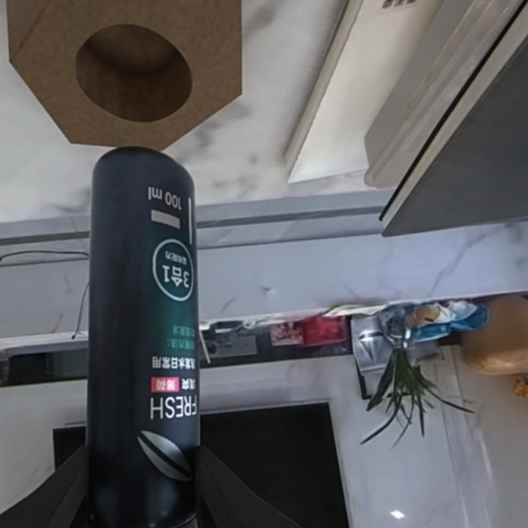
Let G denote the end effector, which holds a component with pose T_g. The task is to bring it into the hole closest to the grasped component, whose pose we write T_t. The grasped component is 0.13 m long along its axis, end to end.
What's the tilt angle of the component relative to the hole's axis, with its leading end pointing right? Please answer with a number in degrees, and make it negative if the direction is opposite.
5
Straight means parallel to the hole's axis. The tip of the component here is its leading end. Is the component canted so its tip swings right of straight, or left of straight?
Right
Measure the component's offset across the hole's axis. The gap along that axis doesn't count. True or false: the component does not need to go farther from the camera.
True
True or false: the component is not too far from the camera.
False
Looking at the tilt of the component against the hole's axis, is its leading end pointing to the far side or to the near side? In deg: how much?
1 degree to the near side
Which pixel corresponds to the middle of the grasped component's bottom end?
[145, 172]
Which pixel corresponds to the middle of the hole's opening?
[136, 81]
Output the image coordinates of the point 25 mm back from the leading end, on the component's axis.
[145, 242]
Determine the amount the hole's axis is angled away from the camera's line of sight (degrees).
47
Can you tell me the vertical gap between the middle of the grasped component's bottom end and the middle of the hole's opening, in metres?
0.0309
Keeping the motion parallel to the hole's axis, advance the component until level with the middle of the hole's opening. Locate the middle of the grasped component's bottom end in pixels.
[136, 92]
